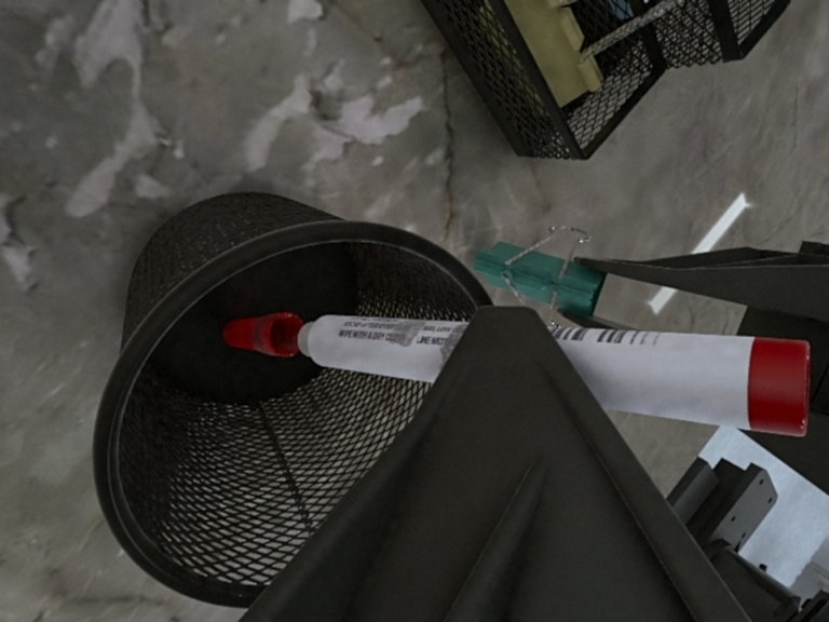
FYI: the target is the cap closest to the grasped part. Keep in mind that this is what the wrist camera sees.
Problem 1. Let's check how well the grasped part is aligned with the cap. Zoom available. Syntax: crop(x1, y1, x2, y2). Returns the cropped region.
crop(170, 230, 380, 440)
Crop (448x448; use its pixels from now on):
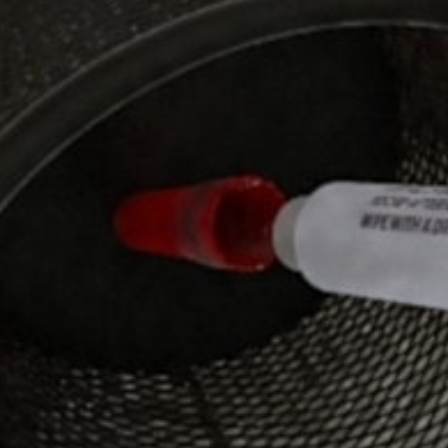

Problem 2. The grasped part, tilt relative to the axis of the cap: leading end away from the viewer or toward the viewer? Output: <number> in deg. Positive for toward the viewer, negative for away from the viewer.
2

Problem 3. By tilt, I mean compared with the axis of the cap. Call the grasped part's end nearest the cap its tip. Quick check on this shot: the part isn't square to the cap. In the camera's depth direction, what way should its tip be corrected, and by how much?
Away from the camera, 2°

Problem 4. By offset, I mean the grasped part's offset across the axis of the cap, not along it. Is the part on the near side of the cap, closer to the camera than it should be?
Yes

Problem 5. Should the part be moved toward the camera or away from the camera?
away from the camera

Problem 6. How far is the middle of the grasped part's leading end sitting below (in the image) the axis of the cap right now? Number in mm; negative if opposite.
0.8

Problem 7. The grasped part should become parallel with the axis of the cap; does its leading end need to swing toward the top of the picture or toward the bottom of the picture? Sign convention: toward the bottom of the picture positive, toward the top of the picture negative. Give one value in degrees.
2

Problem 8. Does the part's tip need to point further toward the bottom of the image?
Yes
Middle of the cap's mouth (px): (251, 224)
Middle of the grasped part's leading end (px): (267, 229)
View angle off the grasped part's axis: 36 deg
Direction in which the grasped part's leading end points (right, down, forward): [-0.76, -0.02, 0.65]
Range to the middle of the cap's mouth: 16.1 cm
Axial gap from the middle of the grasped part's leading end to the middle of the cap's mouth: 12.4 mm
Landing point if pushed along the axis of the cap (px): (218, 228)
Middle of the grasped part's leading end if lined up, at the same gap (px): (300, 225)
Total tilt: 3 deg
